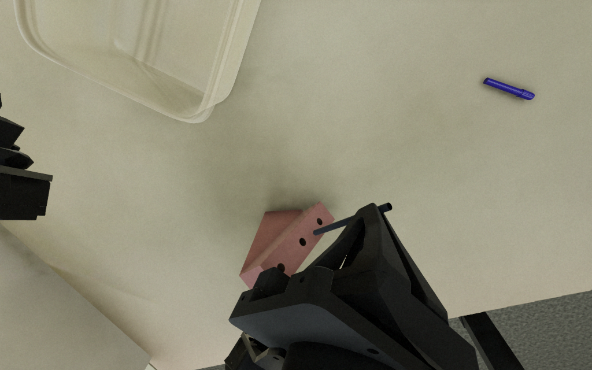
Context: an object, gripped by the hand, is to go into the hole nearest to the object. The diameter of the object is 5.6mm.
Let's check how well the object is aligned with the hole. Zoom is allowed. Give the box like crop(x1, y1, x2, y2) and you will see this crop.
crop(260, 180, 360, 280)
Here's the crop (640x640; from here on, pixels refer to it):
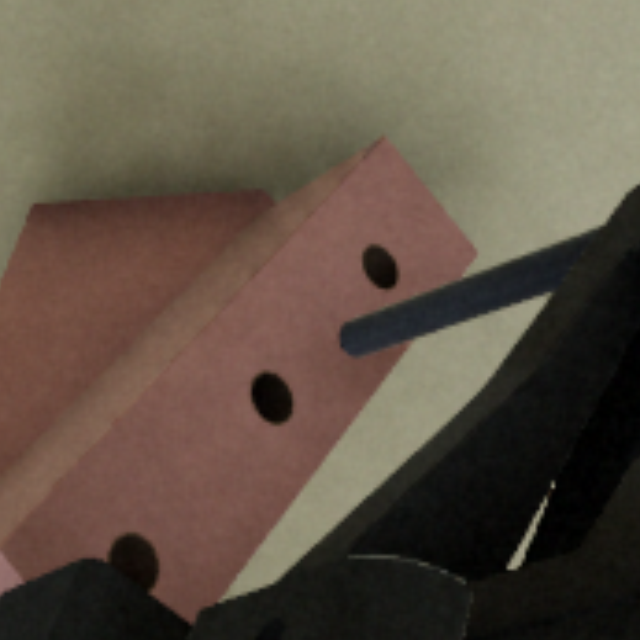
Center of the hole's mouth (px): [272, 397]
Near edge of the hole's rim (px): [255, 406]
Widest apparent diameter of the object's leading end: 39 px
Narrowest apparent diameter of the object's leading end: 29 px
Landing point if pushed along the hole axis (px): [249, 392]
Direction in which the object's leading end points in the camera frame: [-0.55, 0.37, 0.75]
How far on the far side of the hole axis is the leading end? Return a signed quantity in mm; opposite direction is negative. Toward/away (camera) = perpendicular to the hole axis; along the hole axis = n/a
-4
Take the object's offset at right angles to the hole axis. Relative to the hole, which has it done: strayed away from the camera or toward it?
toward
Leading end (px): [352, 339]
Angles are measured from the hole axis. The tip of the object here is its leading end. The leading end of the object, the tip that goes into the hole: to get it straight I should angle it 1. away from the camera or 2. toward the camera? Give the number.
2
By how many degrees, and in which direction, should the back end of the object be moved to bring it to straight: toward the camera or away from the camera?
6°, away from the camera
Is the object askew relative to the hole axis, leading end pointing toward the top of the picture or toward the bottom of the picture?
Up
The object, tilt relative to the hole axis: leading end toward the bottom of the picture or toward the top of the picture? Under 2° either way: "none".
Up
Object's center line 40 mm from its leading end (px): [546, 270]
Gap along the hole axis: 25 mm
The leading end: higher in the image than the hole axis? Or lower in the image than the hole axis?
Higher
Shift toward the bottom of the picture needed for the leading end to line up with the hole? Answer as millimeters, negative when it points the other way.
2
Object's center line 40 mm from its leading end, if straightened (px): [551, 237]
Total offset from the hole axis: 4 mm
